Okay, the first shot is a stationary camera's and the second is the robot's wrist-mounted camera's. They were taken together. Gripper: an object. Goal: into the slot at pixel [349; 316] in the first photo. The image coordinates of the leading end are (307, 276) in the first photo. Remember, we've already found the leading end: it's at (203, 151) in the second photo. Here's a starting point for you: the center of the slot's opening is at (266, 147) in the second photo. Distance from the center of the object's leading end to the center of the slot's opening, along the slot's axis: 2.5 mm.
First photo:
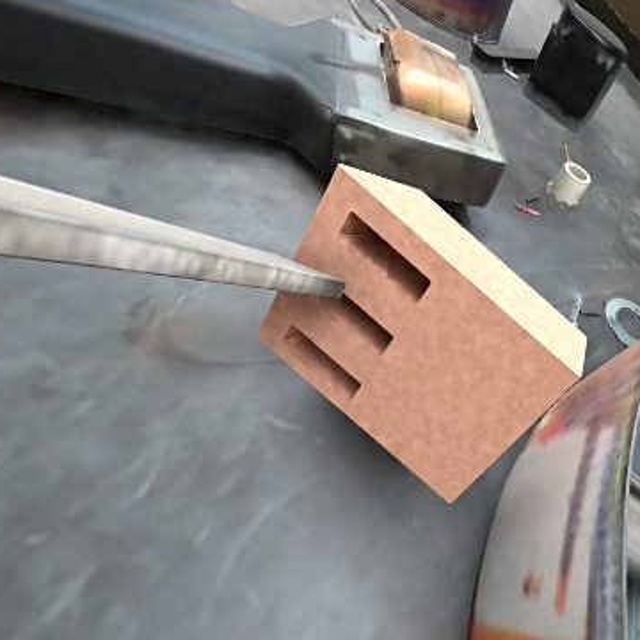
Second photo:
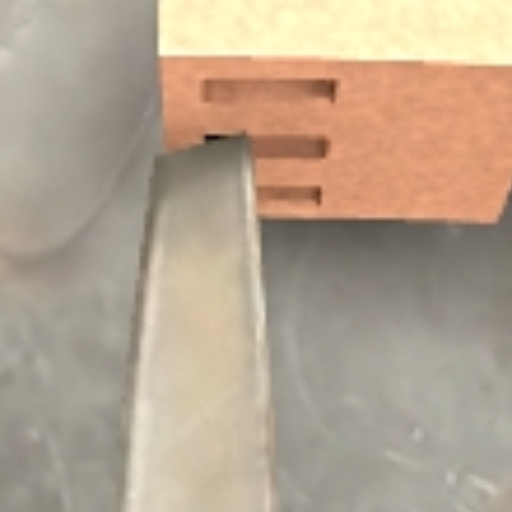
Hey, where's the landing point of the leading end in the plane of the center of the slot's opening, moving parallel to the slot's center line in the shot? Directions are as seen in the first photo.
(316, 275)
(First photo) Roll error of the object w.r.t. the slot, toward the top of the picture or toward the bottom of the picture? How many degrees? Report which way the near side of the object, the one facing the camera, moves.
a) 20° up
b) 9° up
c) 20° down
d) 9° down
a
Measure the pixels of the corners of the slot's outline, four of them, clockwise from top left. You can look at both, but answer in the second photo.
(203, 135), (330, 137), (326, 160), (203, 158)
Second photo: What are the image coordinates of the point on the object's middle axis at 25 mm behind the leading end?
(200, 256)
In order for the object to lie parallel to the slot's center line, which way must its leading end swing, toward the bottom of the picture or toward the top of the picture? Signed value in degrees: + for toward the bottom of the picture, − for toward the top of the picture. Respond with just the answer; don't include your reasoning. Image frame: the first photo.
-10
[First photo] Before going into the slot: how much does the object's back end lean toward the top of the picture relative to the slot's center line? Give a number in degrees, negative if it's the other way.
10
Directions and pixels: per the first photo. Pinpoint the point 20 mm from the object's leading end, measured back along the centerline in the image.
(219, 258)
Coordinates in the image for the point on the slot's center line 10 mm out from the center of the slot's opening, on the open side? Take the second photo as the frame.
(267, 196)
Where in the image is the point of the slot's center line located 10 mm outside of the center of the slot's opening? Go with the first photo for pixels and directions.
(314, 325)
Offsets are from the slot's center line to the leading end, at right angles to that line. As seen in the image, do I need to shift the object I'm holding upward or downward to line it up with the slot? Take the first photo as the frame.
downward
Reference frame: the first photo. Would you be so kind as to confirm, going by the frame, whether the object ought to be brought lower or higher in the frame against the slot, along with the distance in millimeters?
Lower, 9.5 mm
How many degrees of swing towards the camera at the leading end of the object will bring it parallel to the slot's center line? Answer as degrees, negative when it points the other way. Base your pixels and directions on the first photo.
12
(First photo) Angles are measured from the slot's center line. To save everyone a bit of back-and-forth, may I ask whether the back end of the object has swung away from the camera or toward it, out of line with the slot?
Toward
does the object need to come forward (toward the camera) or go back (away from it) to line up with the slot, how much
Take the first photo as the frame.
forward, 5.3 mm
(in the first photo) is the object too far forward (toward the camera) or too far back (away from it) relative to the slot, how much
too far back, 5.3 mm
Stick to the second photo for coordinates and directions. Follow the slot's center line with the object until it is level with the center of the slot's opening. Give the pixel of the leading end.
(203, 139)
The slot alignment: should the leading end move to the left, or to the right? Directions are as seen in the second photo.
right
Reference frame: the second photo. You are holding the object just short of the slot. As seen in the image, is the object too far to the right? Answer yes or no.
No
